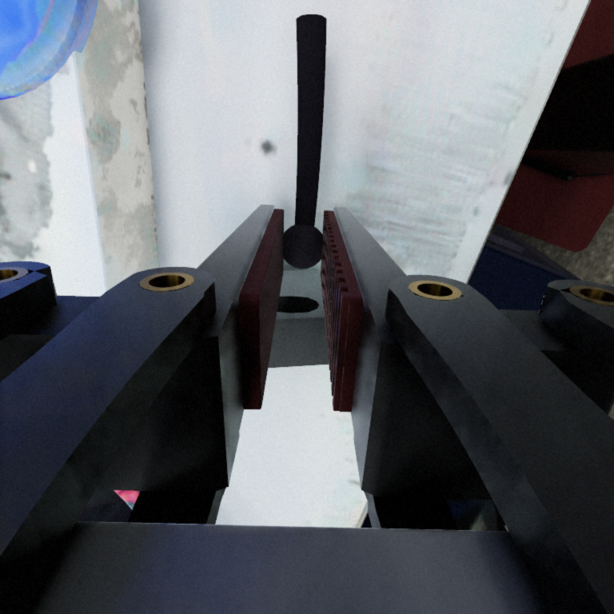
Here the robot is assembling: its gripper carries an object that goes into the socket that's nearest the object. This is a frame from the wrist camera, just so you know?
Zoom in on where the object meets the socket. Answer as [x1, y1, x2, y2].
[120, 10, 440, 330]
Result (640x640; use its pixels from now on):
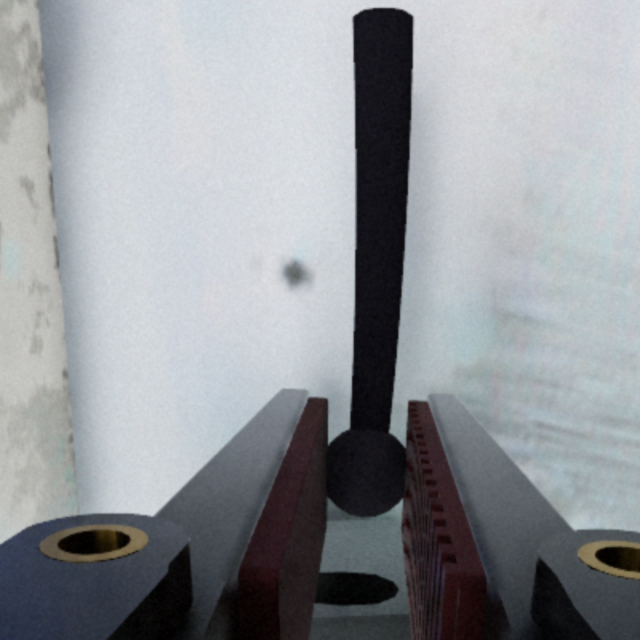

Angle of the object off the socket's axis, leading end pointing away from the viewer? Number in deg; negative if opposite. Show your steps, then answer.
If it were straight, the object would be seen about 73° from end-on
It's seen about 75° from end-on
Its tail end leans 75 - 73 = 2° away from the viewer, so its leading end points toward the viewer
Final answer: -2

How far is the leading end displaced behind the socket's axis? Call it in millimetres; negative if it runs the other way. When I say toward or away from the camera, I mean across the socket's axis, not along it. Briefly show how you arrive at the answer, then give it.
Leading end at x=364, y=517, socket at x=342, y=587
Gap along the axis ≈ 13.3 mm
Pushed straight in, it lands at x=363, y=592
Its miss has a component of 4.8 px toward the viewer
Scale that way ≈ 2.26 px/mm
Offset = 4.8 / 2.26 = 2.1 mm
Final answer: -2.1
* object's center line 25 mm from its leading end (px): x=368, y=355
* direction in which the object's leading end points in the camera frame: [-0.03, 0.93, 0.35]
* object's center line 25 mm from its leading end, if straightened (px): x=368, y=356
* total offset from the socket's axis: 4.1 mm
